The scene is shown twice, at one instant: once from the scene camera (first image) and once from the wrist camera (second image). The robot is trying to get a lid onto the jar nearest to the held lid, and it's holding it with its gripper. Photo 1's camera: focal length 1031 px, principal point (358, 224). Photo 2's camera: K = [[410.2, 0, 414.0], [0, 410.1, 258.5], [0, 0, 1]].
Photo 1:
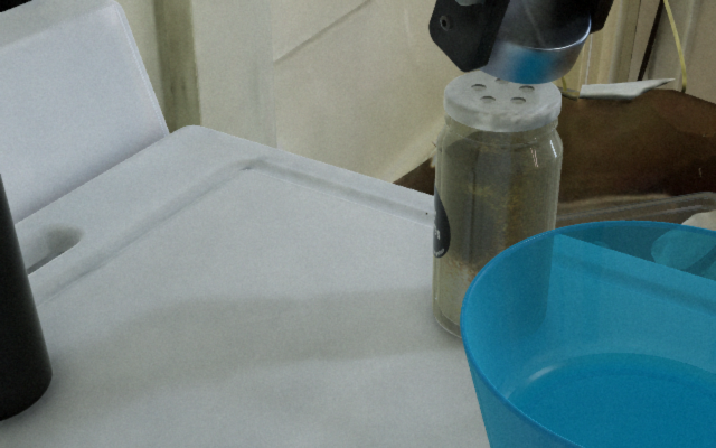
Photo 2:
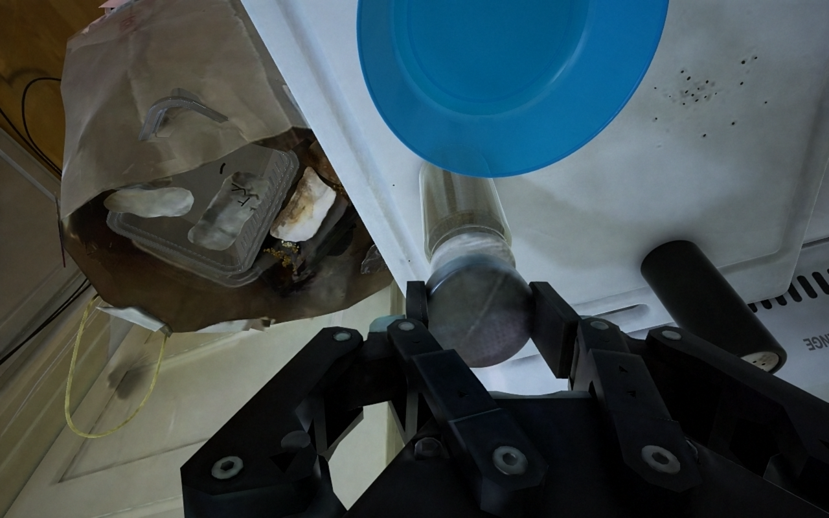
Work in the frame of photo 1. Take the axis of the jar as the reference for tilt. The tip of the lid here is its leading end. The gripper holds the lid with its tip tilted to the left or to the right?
The tip is tilted to the left.

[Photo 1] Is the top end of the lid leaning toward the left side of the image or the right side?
Right side

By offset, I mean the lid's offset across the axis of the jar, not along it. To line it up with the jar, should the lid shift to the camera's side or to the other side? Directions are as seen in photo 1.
the camera's side

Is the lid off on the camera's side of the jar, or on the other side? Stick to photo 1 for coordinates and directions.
the other side

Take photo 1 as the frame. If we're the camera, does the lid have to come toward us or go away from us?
toward us

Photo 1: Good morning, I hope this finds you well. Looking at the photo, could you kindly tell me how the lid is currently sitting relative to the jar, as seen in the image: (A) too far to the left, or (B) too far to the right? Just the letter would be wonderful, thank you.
B

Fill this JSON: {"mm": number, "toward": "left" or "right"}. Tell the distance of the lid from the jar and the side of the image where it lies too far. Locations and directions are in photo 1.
{"mm": 1, "toward": "right"}

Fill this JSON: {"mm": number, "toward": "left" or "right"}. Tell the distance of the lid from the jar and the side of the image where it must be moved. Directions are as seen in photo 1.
{"mm": 1, "toward": "left"}

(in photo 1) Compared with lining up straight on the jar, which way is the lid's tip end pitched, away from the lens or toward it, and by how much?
Away from the lens, 16°

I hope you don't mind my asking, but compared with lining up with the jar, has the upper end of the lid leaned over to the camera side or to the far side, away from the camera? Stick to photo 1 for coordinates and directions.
Camera side
